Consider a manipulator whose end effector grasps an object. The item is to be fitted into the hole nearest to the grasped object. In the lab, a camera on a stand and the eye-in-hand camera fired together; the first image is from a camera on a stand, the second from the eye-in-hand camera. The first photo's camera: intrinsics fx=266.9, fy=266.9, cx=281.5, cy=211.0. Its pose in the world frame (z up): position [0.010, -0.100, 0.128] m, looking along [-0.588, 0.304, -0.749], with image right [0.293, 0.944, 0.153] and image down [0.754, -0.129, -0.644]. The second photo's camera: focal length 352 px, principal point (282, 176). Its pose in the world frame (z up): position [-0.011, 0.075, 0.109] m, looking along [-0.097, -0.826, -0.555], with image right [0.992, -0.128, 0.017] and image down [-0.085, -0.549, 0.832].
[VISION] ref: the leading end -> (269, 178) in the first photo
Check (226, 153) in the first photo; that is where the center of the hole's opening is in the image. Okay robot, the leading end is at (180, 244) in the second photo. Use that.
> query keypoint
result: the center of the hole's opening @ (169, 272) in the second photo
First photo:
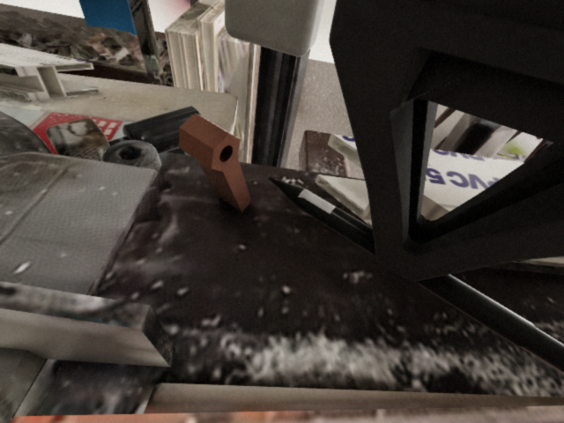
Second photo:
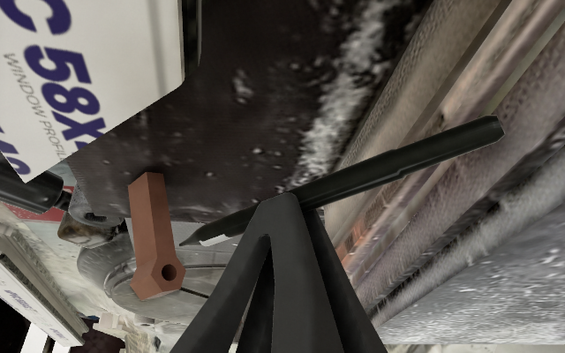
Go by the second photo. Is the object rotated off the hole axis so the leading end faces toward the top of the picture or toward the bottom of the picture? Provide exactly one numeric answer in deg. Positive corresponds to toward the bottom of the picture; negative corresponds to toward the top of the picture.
-4

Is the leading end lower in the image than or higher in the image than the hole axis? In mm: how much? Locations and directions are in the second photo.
9 mm higher

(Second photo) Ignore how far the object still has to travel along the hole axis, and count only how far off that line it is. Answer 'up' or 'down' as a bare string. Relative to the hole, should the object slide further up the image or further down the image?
down

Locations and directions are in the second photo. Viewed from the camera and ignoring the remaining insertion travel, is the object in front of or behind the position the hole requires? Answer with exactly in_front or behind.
in_front

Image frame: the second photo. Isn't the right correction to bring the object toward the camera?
No
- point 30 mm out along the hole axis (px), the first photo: (280, 188)
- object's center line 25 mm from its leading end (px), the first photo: (314, 206)
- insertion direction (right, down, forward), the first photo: [-0.80, -0.53, 0.29]
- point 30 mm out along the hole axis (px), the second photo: (206, 256)
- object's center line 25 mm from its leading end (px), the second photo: (216, 231)
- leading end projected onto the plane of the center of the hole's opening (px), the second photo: (157, 256)
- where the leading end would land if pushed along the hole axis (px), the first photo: (237, 157)
